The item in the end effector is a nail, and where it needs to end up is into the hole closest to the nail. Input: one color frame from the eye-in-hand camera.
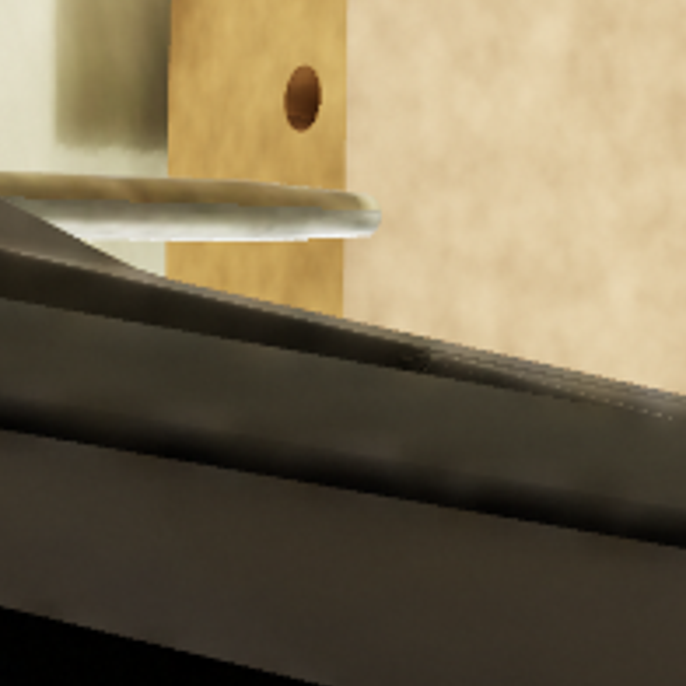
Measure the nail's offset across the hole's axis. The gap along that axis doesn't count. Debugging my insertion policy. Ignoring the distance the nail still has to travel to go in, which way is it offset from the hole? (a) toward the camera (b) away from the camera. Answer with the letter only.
a
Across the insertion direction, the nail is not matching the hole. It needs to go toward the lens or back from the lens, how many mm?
Back from the lens, 11.7 mm.
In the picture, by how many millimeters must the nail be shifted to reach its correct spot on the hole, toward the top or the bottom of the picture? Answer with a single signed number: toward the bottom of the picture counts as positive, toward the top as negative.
-9.1 mm
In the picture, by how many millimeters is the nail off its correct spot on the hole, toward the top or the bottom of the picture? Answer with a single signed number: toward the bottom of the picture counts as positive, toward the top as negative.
+9.1 mm
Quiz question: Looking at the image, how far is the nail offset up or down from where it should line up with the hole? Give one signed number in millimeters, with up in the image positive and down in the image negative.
-9.1 mm
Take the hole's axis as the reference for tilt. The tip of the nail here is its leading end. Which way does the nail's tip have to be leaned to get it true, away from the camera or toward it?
Toward
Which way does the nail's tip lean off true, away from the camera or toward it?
Away
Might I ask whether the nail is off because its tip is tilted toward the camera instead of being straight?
No
